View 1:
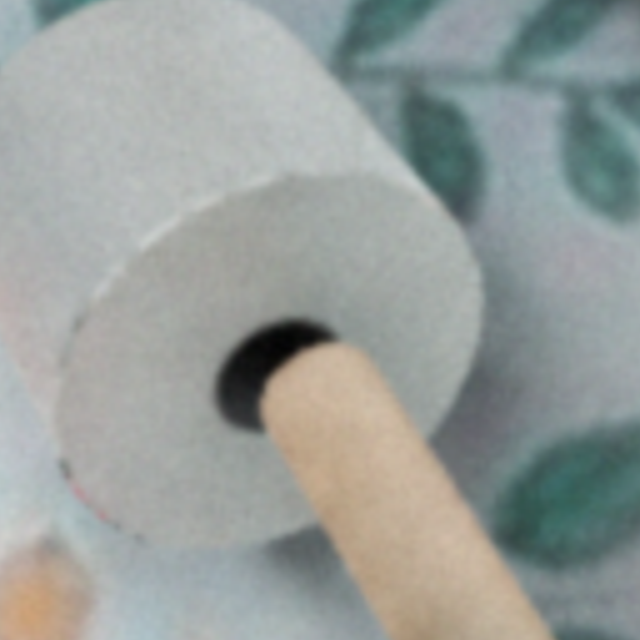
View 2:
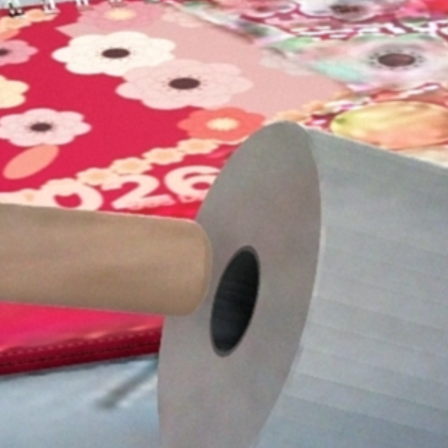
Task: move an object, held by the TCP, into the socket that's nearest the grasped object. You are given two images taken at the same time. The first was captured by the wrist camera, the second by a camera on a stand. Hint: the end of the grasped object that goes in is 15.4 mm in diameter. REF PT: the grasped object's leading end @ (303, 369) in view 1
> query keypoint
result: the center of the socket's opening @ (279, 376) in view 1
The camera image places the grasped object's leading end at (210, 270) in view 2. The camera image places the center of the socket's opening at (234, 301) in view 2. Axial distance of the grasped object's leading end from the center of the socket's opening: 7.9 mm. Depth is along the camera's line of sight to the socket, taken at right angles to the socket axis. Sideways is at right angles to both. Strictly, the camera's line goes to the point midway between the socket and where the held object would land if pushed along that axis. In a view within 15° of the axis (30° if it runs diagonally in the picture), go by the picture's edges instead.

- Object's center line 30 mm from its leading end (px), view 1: (420, 558)
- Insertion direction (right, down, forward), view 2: [0.91, 0.24, 0.34]
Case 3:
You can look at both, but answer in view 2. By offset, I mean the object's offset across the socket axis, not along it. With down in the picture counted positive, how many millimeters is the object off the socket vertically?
-3.7 mm
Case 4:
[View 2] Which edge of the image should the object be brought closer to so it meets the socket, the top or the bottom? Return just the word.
bottom
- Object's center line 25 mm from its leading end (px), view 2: (53, 256)
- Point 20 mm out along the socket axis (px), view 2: (121, 271)
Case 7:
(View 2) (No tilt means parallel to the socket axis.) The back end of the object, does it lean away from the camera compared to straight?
Yes
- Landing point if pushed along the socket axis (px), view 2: (254, 282)
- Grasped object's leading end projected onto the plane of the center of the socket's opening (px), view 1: (279, 333)
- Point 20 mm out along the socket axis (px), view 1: (342, 474)
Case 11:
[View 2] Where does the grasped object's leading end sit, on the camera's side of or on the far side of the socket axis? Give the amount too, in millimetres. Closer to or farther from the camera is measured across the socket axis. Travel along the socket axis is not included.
Camera's side, 6.1 mm
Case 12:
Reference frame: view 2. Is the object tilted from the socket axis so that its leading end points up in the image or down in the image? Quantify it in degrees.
Up, 9.6°
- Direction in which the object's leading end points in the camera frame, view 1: [-0.47, -0.74, 0.48]
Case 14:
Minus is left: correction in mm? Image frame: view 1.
-3.1 mm
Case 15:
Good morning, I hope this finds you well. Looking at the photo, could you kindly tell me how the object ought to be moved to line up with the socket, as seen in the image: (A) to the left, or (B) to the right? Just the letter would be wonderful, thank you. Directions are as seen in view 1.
A
